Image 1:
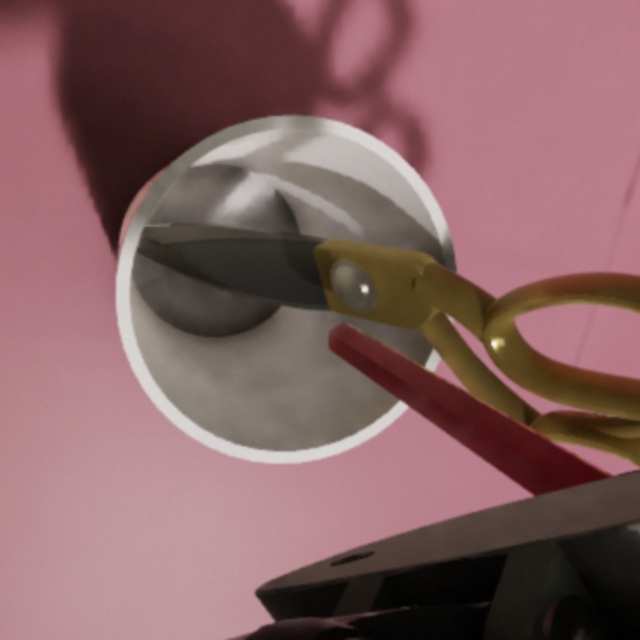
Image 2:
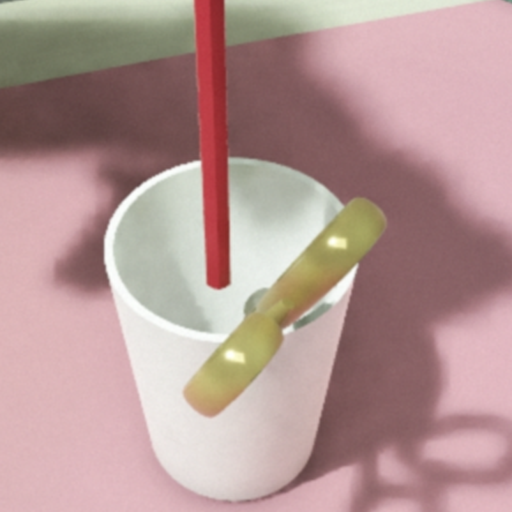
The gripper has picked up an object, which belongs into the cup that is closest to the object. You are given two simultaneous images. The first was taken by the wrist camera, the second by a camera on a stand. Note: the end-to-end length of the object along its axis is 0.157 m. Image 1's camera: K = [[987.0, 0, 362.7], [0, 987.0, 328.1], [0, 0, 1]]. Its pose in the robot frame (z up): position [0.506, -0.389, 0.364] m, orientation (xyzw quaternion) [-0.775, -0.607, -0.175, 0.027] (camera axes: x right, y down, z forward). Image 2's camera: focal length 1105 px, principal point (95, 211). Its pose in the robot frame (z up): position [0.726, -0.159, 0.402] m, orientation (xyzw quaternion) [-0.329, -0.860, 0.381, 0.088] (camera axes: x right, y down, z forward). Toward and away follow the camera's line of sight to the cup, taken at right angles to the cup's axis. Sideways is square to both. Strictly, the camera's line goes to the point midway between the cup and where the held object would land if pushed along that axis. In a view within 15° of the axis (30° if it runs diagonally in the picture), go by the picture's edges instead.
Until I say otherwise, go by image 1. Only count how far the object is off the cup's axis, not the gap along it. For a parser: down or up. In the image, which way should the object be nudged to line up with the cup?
up

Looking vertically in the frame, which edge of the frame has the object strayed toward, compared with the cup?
The bottom edge

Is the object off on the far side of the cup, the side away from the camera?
Yes

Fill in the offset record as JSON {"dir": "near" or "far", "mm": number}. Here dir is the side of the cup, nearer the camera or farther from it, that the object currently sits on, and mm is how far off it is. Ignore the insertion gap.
{"dir": "far", "mm": 16.3}

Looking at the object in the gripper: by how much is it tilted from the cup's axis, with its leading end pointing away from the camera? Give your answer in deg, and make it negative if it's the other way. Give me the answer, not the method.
+1
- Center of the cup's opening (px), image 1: (295, 293)
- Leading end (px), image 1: (344, 339)
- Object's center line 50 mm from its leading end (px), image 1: (413, 384)
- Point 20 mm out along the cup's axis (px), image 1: (317, 306)
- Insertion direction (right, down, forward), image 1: [-0.30, -0.17, 0.94]
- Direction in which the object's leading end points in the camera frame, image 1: [-0.29, -0.16, 0.94]
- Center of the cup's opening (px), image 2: (229, 243)
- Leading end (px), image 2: (218, 280)
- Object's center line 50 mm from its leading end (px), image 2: (214, 161)
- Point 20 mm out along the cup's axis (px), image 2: (228, 199)
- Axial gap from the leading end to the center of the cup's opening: 0.2 mm
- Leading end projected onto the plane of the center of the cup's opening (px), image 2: (218, 280)
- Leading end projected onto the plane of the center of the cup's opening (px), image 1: (343, 339)
